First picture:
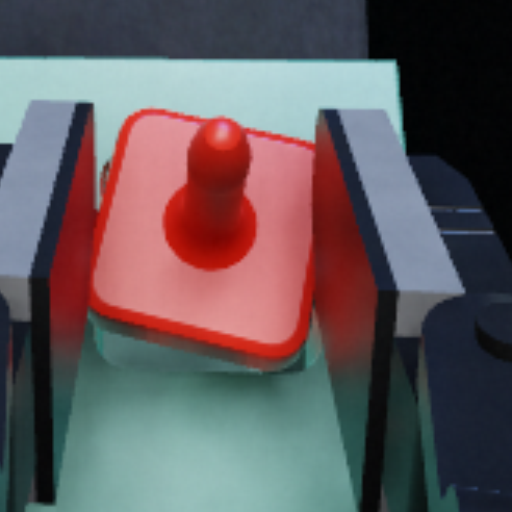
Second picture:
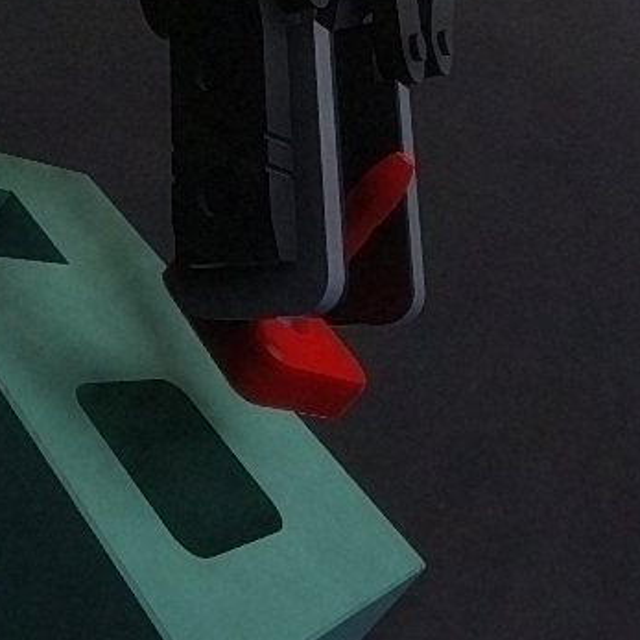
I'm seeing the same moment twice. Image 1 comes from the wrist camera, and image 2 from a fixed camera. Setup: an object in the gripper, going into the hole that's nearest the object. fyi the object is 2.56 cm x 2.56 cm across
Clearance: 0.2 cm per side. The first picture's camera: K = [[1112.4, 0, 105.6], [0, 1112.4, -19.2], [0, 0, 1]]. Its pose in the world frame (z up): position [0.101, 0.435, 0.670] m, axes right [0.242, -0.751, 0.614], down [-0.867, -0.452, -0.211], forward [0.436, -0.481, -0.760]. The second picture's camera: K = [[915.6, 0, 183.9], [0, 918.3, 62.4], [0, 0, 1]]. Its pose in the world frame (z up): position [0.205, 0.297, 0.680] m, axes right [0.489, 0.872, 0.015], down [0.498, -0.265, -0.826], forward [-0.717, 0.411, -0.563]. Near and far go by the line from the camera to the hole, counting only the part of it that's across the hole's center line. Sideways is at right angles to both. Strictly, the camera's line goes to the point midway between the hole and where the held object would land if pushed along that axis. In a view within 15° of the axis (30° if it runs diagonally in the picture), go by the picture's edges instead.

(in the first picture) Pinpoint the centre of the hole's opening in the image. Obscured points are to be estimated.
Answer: [207, 255]
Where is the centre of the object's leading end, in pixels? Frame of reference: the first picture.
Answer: [207, 243]
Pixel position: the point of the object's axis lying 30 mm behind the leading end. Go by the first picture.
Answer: [219, 156]
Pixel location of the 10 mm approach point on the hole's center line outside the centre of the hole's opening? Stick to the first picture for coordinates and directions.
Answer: [209, 236]
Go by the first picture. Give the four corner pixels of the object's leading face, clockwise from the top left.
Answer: [127, 120], [332, 165], [297, 381], [74, 325]
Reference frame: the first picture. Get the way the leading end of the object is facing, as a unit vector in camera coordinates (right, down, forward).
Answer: [0.04, 0.48, 0.88]
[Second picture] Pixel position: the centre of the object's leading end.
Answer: [246, 347]
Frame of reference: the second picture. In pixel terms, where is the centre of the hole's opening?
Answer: [181, 457]
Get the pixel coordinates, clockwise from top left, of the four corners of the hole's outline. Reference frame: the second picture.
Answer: [64, 384], [173, 378], [292, 526], [192, 565]
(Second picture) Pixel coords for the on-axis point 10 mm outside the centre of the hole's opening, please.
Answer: [223, 407]
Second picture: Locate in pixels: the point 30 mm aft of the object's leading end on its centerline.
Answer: [378, 192]
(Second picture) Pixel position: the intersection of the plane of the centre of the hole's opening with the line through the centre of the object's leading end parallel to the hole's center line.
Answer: [170, 440]
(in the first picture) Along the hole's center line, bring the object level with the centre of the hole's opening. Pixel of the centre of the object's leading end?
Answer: [203, 278]
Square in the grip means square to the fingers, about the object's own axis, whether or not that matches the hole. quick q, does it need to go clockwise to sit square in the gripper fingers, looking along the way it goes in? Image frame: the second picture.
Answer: no
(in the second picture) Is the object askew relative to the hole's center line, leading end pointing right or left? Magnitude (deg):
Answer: left, 1°
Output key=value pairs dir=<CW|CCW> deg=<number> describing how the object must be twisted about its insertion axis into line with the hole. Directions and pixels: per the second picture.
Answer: dir=CCW deg=12
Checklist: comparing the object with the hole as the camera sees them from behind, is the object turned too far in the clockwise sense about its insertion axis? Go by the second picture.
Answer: Yes
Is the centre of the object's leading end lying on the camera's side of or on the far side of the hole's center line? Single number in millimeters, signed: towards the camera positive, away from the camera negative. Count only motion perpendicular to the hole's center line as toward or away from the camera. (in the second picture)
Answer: -1
